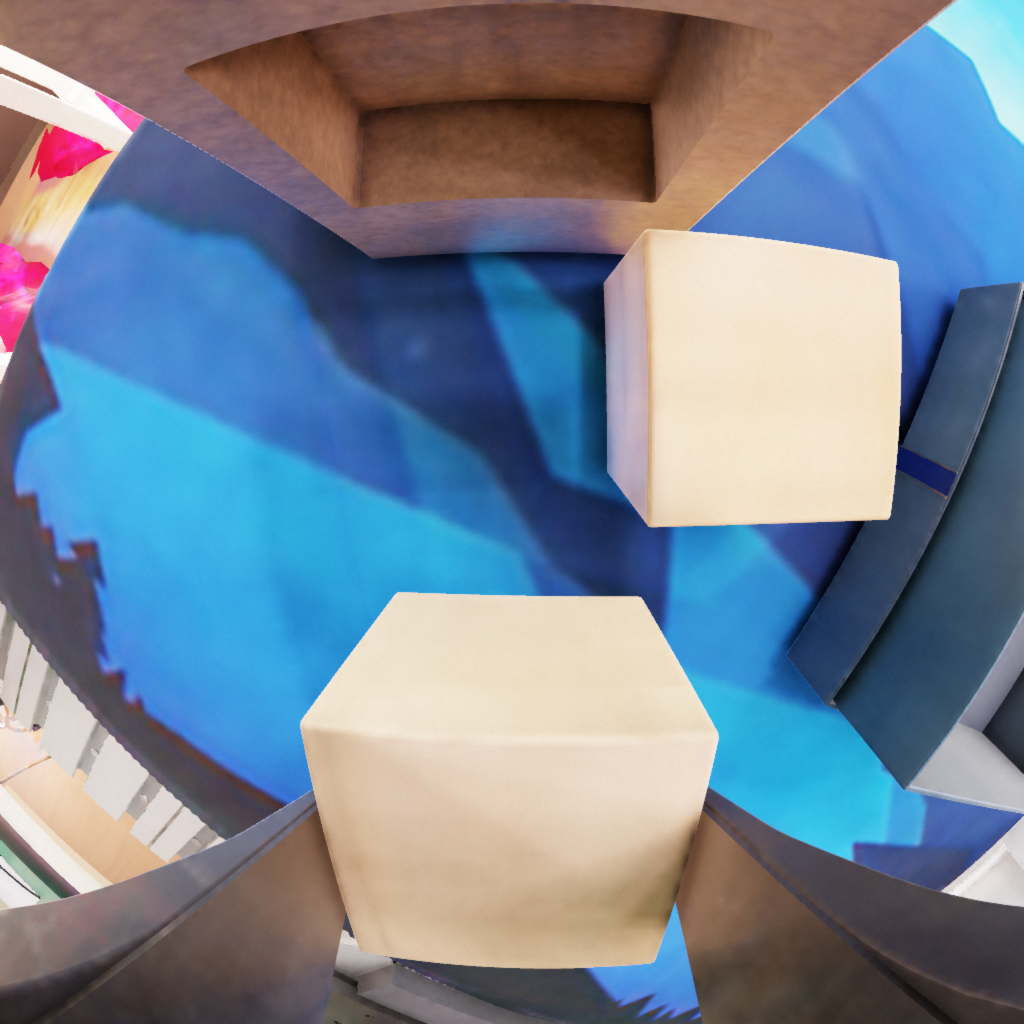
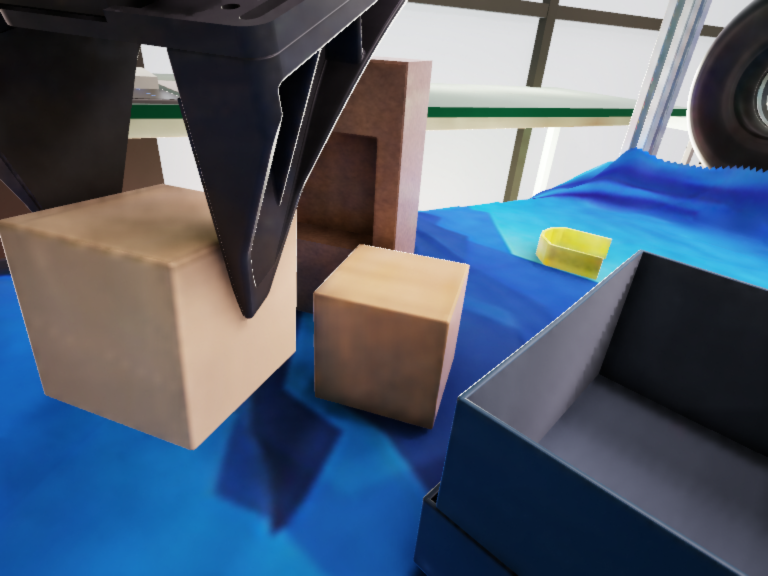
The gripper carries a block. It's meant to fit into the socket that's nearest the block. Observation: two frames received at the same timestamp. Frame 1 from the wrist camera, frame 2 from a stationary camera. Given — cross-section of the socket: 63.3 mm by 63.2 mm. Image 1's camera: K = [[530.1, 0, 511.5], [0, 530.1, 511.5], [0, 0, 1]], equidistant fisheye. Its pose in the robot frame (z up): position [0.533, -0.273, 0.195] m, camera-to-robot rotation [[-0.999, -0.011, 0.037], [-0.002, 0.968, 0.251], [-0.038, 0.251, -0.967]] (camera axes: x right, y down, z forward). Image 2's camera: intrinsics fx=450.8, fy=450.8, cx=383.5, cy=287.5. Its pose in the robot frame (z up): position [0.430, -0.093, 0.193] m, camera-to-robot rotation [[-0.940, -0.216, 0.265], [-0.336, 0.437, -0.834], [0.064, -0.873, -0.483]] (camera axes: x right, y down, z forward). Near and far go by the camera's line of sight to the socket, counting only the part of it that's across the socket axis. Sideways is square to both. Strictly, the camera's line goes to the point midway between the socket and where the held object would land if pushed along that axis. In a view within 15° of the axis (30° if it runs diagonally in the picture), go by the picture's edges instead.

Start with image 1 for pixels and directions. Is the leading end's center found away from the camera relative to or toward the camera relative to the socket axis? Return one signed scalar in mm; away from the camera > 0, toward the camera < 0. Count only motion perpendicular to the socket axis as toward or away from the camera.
8.8

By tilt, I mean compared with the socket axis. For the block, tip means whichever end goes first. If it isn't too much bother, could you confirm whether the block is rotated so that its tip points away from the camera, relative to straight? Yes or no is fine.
Yes

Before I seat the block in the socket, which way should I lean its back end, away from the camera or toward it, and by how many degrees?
Away from the camera, by 4.3 degrees.

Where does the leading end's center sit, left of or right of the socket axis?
Right

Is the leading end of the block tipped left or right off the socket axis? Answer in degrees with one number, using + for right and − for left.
0.4

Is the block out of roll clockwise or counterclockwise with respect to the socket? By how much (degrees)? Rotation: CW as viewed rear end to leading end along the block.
0.4 degrees clockwise

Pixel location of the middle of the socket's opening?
[488, 132]

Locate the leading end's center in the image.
[513, 647]

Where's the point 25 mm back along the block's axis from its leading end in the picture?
[512, 756]

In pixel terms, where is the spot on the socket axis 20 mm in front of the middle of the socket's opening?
[487, 254]

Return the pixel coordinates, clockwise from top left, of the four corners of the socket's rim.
[179, 69], [778, 33], [655, 203], [354, 208]

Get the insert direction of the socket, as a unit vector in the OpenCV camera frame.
[0.00, -0.97, -0.25]

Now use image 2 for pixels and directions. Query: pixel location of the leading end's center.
[231, 269]

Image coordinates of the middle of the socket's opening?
[320, 190]

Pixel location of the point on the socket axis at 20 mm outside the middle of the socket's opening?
[303, 200]

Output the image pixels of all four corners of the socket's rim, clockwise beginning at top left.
[266, 123], [377, 137], [372, 253], [273, 234]

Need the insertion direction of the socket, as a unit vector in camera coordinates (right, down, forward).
[0.34, -0.44, 0.83]

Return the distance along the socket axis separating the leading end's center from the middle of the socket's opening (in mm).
85.8

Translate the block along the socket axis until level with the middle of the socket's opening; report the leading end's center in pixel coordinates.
[326, 207]

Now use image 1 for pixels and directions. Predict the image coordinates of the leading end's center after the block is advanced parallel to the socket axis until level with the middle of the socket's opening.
[515, 155]
